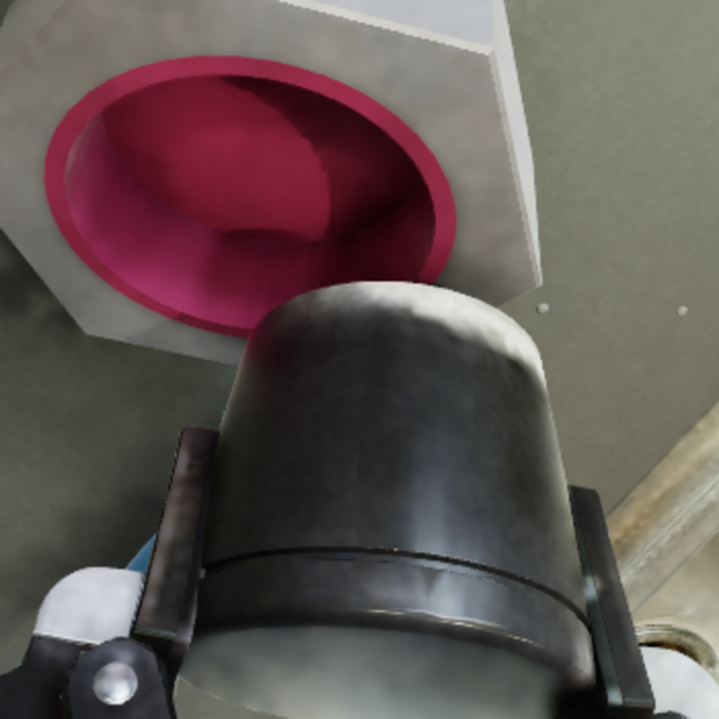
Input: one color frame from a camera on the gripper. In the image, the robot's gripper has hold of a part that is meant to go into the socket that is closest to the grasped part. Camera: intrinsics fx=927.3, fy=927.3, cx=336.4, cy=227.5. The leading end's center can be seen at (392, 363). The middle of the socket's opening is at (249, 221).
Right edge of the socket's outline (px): (433, 244)
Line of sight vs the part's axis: 58.9°
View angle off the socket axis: 48.6°
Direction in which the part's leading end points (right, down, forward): [0.10, -0.77, 0.63]
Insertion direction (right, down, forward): [0.09, -0.74, 0.67]
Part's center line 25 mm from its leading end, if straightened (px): (384, 499)
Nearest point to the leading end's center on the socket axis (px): (243, 250)
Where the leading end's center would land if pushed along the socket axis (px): (394, 334)
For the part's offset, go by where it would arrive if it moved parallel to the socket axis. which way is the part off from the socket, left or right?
right
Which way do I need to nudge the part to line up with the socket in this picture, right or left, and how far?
Left, 26.0 mm
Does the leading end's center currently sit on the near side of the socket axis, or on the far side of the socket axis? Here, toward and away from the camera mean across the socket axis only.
Far side
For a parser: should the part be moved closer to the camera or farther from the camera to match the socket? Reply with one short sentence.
It should be moved closer to the camera.
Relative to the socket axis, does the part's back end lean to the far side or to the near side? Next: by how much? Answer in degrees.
2.8° to the far side
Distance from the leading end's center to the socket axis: 36.3 mm
